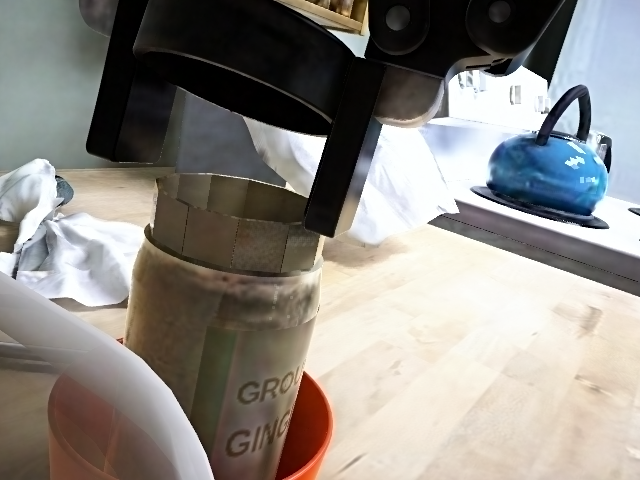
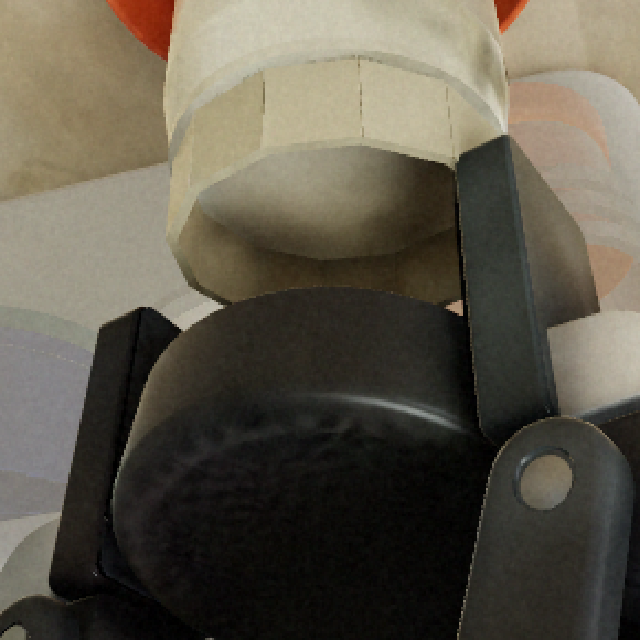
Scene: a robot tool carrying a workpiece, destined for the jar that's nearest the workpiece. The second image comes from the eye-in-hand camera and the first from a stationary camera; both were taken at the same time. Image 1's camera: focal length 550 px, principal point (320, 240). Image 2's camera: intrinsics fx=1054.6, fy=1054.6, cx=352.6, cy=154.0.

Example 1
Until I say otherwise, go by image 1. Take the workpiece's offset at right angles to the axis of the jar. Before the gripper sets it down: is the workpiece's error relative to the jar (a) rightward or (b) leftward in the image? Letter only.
b

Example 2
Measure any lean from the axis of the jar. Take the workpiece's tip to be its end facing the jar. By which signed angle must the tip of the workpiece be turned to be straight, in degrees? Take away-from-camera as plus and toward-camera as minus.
+14°

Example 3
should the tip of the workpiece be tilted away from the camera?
yes

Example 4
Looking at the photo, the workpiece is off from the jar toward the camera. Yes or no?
Yes

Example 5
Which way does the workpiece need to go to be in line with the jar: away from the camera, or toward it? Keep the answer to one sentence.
It needs to go away from the camera.

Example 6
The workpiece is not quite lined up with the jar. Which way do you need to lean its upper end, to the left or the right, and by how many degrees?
To the left, 9°

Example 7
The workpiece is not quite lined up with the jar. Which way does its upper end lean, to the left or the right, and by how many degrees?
To the right, 9°

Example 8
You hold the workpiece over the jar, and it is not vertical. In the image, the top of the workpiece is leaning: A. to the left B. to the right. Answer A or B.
B
